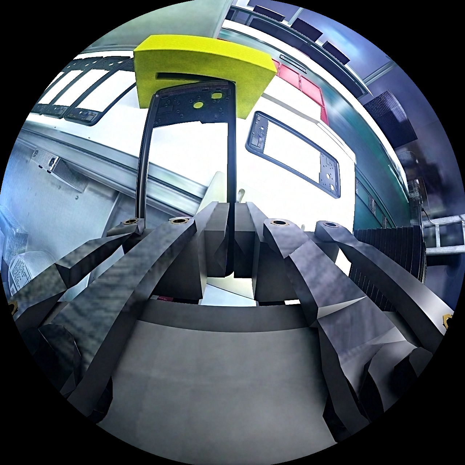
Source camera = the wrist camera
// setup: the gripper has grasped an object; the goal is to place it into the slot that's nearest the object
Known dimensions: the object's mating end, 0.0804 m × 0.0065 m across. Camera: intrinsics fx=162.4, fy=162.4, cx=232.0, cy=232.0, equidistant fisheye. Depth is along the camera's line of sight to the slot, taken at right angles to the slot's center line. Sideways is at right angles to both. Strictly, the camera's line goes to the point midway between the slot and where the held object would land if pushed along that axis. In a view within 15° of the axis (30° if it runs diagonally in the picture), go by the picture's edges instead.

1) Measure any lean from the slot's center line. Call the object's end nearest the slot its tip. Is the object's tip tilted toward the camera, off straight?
Yes.
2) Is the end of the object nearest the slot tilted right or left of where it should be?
left
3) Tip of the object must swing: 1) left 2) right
2
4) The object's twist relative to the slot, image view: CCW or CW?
CCW
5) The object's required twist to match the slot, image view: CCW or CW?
CW
